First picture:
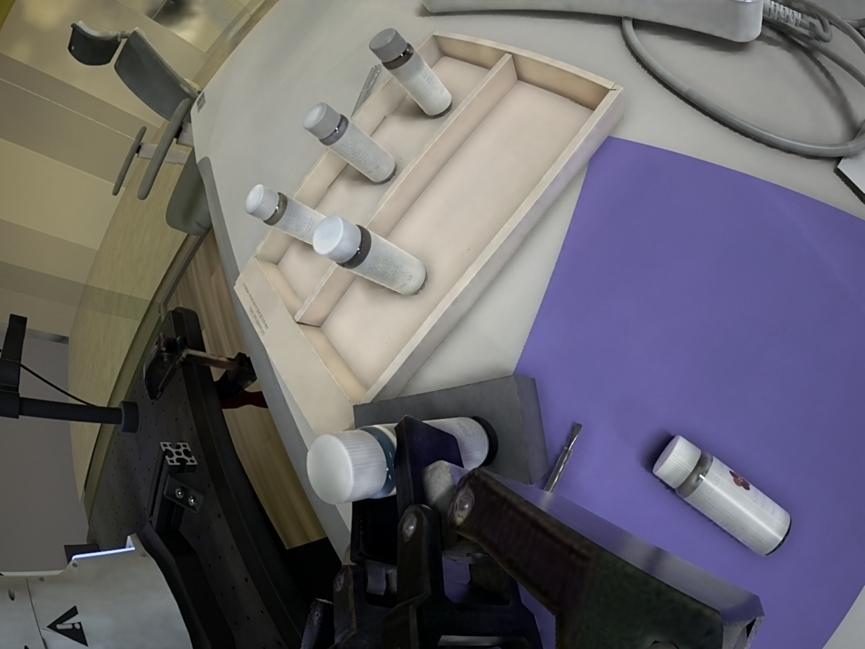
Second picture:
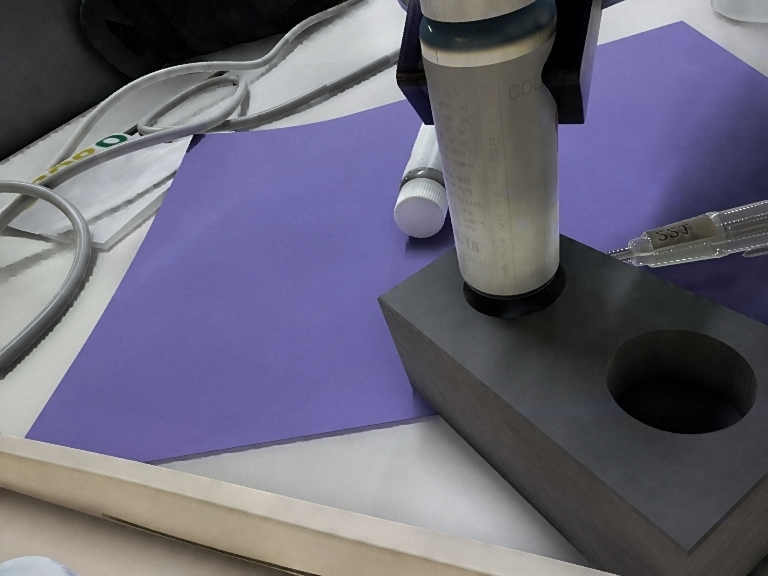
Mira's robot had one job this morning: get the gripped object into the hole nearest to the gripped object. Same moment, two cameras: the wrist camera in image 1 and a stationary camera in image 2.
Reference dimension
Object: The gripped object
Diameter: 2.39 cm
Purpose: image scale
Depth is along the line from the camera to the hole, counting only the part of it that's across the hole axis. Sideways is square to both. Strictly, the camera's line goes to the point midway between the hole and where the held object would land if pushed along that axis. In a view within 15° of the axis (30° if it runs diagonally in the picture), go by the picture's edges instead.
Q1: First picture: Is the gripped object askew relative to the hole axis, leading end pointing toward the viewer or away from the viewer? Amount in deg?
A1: 6.2° toward
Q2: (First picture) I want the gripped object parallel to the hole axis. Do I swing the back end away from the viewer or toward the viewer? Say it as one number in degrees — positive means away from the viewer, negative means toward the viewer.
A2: -6.2
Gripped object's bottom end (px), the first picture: [466, 443]
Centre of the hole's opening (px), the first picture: [471, 443]
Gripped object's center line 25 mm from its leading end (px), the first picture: [434, 450]
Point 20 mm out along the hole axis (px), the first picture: [451, 448]
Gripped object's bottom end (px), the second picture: [509, 268]
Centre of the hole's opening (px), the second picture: [513, 282]
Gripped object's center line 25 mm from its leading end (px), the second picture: [501, 185]
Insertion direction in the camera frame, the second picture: [0.28, 0.75, 0.60]
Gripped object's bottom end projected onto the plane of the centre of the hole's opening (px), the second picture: [511, 283]
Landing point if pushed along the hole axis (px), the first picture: [470, 442]
